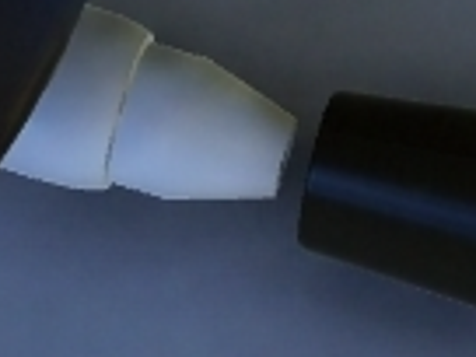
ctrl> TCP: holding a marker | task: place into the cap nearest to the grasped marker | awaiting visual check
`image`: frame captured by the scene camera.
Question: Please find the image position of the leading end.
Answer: (285, 158)

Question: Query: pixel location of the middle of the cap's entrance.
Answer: (318, 168)

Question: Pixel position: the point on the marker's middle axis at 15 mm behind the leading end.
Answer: (139, 114)

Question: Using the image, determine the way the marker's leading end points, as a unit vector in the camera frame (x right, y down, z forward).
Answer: [0.95, 0.28, -0.14]

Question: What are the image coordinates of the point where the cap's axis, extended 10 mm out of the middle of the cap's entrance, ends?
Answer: (220, 145)

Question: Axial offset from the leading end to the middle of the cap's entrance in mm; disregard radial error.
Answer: 3.1 mm

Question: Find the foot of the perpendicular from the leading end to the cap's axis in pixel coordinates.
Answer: (288, 161)

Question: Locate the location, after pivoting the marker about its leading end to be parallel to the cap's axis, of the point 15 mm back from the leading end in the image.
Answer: (138, 123)

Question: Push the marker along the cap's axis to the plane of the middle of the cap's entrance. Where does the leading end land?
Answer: (316, 165)

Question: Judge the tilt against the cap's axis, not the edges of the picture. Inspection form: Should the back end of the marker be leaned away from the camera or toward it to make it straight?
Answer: The back end should be leaned 3° away from the camera.

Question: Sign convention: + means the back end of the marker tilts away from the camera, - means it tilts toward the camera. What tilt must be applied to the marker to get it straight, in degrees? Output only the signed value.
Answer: +3

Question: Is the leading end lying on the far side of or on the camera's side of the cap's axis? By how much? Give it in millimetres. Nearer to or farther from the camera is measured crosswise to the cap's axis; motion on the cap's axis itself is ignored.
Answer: Unclear from this view: somewhere between 8.0 mm to the camera's side and 5.0 mm to the far side. I'd look again from closer, or from another side.

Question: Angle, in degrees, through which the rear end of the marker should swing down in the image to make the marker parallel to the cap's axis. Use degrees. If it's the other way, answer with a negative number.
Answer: 3

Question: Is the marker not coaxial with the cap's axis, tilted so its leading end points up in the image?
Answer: no
